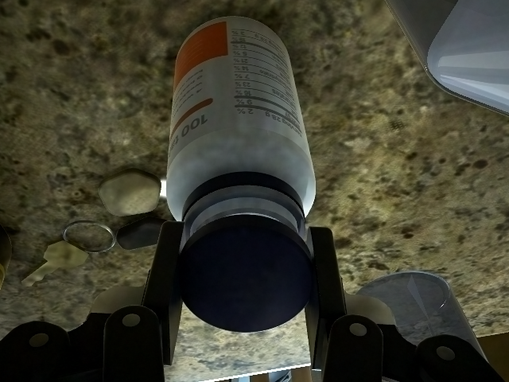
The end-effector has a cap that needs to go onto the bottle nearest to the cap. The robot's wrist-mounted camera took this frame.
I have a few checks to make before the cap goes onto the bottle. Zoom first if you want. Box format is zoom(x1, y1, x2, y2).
zoom(90, 140, 310, 360)
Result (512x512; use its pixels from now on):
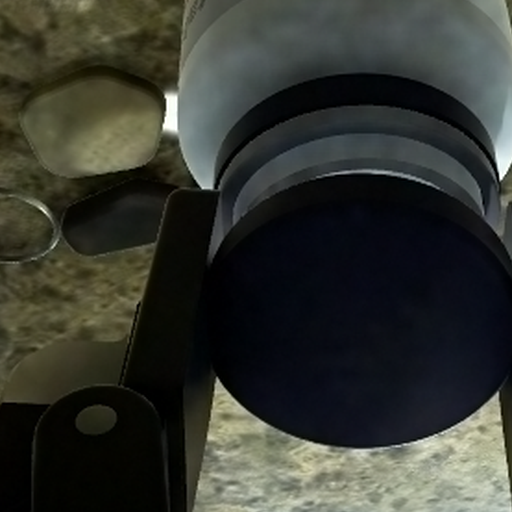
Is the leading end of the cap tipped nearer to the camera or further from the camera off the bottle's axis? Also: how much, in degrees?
13.4° further
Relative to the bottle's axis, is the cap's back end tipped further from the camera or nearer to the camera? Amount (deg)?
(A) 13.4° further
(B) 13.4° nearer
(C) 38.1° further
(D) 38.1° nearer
B
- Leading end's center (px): [362, 302]
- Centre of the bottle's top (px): [360, 246]
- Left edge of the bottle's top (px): [232, 255]
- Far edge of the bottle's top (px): [365, 323]
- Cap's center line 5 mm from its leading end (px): [362, 328]
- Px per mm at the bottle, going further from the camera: 5.0
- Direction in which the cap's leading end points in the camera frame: [0.00, -0.52, 0.86]
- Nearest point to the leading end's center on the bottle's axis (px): [364, 305]
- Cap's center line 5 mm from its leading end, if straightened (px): [364, 335]
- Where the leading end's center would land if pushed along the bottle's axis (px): [358, 243]
